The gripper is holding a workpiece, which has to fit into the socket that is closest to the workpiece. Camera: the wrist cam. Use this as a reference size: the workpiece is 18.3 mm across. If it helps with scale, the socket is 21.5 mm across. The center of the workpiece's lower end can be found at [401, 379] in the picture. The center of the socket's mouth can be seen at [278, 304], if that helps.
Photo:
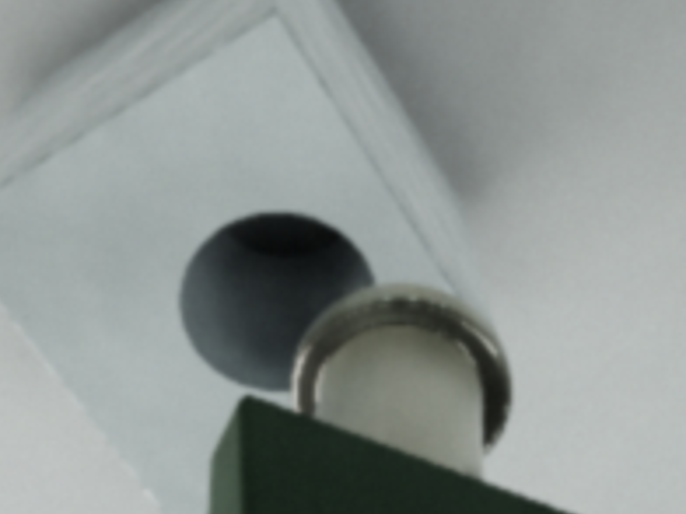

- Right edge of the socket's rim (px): [378, 302]
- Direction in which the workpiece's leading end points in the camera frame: [0.15, -0.42, 0.90]
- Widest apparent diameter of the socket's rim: 199 px
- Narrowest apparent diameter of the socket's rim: 178 px
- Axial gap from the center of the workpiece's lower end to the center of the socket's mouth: 31.1 mm
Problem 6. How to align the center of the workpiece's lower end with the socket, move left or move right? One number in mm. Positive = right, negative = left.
-11.6
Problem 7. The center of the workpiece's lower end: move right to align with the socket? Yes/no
No
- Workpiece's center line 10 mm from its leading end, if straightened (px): [407, 438]
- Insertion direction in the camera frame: [0.06, -0.44, 0.89]
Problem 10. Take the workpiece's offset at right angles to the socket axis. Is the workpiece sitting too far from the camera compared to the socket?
No
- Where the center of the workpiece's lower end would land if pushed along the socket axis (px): [385, 239]
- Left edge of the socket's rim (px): [179, 306]
